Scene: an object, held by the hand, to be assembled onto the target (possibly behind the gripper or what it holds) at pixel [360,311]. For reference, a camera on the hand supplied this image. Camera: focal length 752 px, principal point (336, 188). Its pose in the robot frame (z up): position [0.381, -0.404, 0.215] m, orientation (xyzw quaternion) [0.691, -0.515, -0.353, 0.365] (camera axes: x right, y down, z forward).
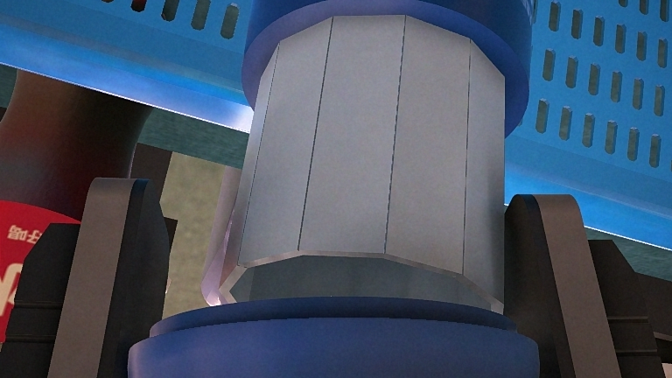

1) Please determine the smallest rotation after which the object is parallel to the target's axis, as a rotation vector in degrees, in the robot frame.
[-9, 6, 0]

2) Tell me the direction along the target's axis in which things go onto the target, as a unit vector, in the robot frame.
[0.00, 0.00, -1.00]

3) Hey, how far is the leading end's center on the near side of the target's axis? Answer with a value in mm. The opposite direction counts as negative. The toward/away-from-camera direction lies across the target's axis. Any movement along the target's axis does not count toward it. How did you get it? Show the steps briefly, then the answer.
Leading end at (333, 336), target at (360, 311)
Gap along the axis ≈ 8.5 mm
Pushed straight on, it lands at (341, 268)
Its miss has a component of 39.7 px to the near side
Scale that way ≈ 2.86 px/mm
Offset = 39.7 / 2.86 = 13.9 mm
Answer: 13.9

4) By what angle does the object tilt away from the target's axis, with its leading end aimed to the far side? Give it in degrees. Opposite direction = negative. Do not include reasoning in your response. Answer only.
-8

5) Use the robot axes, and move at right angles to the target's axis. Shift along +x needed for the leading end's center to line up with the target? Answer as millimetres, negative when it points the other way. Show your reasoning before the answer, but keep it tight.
Move right ≈ 3.0 mm, along [0.20, -0.98, 0.00]
Move to the far side ≈ 13.9 mm, along [-0.98, -0.20, 0.00]
x: 3.0 × 0.2 + 13.9 × -0.98 = -13.0 mm
Answer: -13.0

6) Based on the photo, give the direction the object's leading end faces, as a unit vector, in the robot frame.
[0.11, 0.15, -0.98]
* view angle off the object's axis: 80°
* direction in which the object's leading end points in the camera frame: [-0.01, -0.93, 0.36]
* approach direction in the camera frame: [0.11, -0.87, 0.48]
